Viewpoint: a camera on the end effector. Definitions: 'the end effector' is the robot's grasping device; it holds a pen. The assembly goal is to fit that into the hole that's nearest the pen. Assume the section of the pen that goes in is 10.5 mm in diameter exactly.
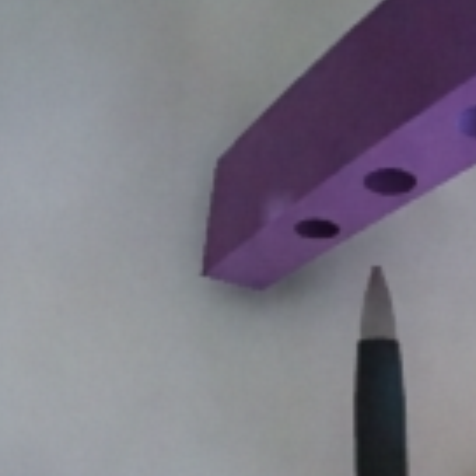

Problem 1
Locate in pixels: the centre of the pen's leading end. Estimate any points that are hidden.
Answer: (376, 267)

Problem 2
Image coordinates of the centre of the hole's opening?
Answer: (389, 182)

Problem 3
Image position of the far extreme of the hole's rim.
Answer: (389, 195)

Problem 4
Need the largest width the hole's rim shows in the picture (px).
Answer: 54 px

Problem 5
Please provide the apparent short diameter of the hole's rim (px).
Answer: 27 px

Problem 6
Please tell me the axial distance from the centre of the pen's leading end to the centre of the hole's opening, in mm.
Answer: 18.6 mm

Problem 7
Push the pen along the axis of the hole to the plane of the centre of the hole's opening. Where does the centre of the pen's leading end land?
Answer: (378, 192)

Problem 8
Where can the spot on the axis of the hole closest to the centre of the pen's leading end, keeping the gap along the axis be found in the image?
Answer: (388, 258)

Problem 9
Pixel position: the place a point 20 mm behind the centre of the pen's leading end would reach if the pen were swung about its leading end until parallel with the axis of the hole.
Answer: (375, 355)

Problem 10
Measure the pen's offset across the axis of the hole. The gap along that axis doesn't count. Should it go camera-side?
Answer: Yes.

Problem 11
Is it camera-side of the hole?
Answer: No.

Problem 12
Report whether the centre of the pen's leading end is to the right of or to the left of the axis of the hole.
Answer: Left

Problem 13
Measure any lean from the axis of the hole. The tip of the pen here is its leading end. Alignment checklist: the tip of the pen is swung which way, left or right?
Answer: left
